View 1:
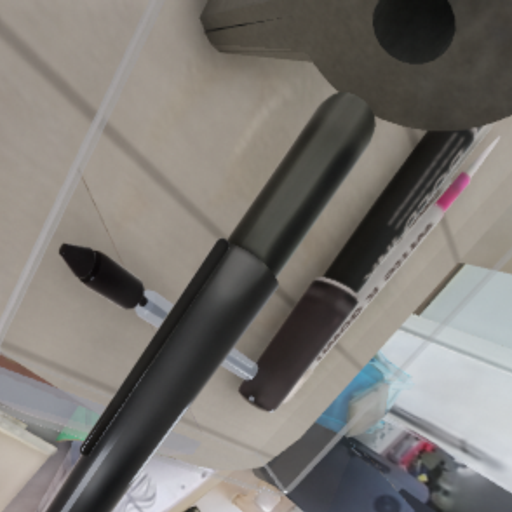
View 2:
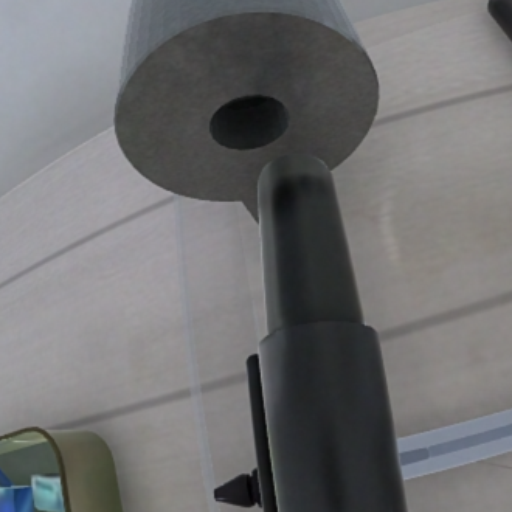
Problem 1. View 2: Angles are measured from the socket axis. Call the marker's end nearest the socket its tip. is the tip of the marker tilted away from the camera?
yes
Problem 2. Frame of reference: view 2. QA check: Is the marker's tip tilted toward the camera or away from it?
The tip is tilted 2° away from the camera.
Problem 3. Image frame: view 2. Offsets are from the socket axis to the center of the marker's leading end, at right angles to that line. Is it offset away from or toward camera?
Away
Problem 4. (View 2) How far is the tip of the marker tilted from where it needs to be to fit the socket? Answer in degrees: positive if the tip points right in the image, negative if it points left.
+4°
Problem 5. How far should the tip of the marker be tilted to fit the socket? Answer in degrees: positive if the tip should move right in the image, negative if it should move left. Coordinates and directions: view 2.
-4°
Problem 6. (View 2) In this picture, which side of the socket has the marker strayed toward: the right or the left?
It has strayed toward the right.
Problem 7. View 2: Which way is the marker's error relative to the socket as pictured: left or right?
Right
